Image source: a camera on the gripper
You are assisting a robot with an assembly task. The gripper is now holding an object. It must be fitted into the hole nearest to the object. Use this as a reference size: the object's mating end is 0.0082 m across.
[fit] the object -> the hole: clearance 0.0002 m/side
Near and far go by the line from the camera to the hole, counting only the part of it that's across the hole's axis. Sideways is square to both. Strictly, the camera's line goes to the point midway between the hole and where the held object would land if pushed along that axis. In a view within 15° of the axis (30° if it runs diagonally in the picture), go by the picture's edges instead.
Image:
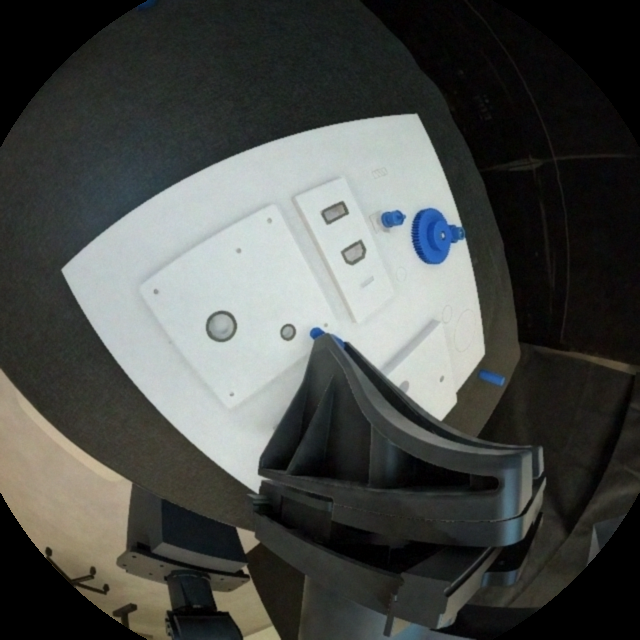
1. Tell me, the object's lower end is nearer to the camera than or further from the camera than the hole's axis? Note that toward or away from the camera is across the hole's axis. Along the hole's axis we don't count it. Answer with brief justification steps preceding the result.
Leading end at (315, 332), hole at (288, 332)
Gap along the axis ≈ 26.5 mm
Pushed straight in, it lands at (299, 324)
Its miss has a component of 6.5 px further from the camera
Scale that way ≈ 1.22 px/mm
Offset = 6.5 / 1.22 = 5.3 mm
So: further
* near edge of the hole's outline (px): (283, 329)
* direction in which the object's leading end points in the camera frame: [-0.40, -0.28, 0.88]
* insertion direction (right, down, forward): [-0.46, -0.18, 0.87]
